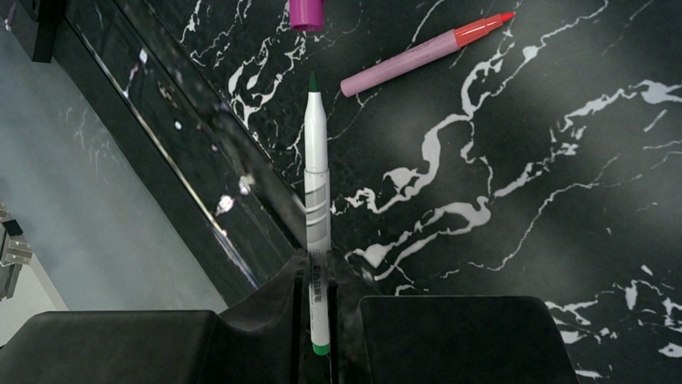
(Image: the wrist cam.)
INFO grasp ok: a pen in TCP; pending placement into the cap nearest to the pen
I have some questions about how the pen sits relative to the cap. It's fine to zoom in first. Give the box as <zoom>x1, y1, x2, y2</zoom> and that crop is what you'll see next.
<zoom>230, 0, 410, 180</zoom>
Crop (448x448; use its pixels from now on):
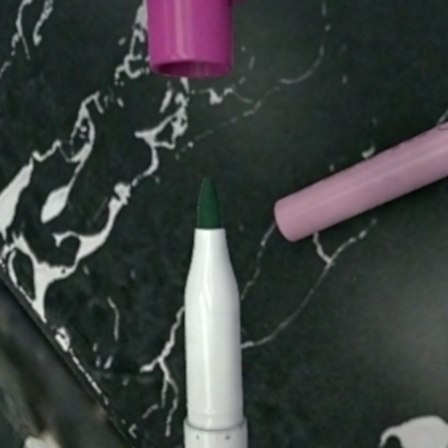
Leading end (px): (208, 177)
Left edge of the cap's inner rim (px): (155, 69)
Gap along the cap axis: 13 mm
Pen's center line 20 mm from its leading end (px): (212, 319)
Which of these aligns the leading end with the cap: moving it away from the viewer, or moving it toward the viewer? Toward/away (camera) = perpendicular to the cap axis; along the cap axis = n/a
Toward
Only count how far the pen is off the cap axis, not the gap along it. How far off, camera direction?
4 mm too far from the camera.
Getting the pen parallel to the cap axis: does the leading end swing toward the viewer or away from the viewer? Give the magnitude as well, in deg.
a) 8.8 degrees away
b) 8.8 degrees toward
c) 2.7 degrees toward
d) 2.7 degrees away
a
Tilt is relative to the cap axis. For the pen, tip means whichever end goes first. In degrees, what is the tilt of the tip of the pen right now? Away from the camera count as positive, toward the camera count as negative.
-8.8°
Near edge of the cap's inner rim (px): (191, 61)
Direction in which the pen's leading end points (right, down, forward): [0.00, -0.91, -0.42]
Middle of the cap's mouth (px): (191, 69)
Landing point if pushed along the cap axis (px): (205, 75)
